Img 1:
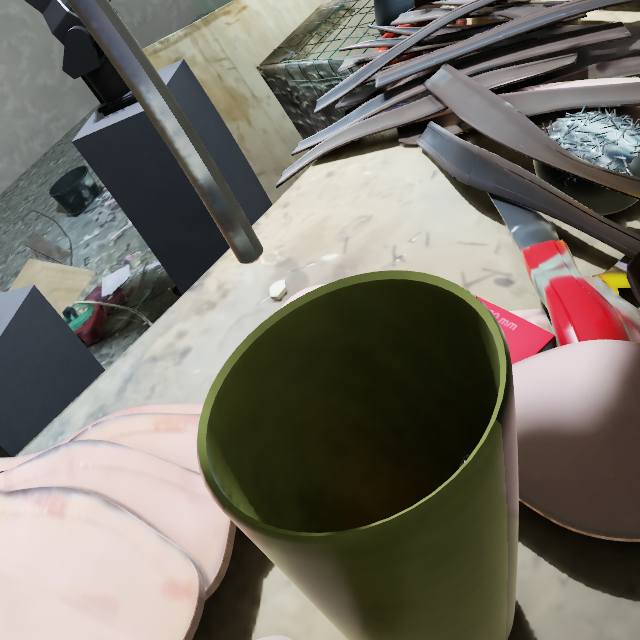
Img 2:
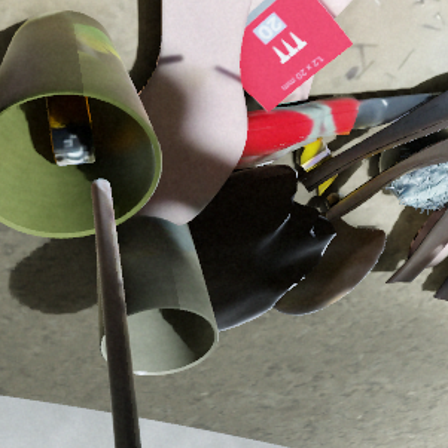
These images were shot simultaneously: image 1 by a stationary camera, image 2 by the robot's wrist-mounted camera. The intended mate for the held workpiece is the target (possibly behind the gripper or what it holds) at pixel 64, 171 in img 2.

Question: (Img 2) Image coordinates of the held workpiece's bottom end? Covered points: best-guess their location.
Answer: (100, 184)

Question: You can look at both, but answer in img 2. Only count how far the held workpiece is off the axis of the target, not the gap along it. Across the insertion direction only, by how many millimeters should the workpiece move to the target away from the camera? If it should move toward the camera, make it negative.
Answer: +14.1 mm

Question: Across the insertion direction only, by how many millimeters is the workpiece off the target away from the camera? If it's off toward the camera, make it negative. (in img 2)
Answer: -14.1 mm

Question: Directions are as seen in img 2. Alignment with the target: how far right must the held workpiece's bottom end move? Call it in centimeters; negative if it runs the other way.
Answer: -1.21

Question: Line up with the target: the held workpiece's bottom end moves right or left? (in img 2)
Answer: left

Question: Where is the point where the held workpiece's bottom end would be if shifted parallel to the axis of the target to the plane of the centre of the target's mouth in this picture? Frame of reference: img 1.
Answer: (303, 348)

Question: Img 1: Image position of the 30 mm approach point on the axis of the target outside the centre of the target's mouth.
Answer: (292, 284)

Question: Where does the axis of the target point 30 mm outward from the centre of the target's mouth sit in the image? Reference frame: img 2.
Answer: (65, 220)

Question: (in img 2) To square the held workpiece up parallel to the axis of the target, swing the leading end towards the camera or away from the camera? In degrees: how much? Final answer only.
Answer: away, 1°

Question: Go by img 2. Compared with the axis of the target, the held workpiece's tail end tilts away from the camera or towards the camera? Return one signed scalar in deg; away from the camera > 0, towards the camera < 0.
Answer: 1

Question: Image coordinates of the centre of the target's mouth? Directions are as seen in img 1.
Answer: (344, 387)

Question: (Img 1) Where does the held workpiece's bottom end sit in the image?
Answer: (252, 257)

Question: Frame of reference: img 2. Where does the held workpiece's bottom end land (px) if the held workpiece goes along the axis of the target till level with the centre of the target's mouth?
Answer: (95, 140)

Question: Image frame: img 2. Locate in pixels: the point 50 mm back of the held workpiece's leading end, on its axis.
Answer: (112, 296)

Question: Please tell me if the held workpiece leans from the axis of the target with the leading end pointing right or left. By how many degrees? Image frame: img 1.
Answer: left, 1°
